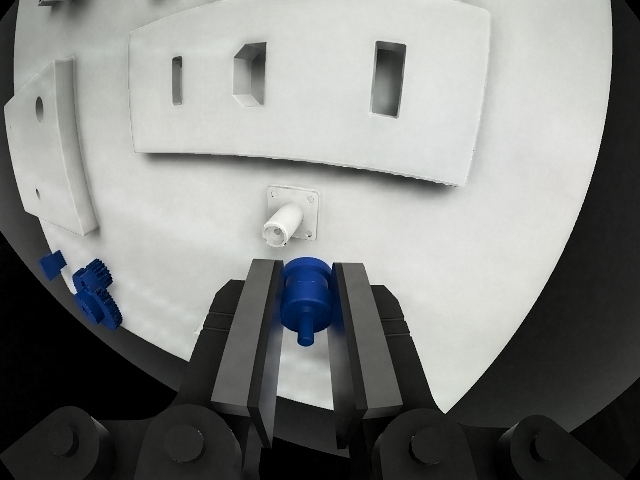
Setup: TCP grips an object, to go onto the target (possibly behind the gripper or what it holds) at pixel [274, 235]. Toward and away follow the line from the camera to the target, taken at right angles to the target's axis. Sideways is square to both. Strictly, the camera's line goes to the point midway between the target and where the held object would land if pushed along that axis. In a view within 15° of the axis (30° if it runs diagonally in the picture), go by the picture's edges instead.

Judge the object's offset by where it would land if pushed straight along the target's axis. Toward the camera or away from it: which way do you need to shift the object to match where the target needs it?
Toward
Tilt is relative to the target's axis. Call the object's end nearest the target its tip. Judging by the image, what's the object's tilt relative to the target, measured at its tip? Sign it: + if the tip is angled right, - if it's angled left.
-15°
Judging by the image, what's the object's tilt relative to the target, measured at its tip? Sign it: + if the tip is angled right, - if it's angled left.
-15°
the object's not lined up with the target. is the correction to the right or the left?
to the left
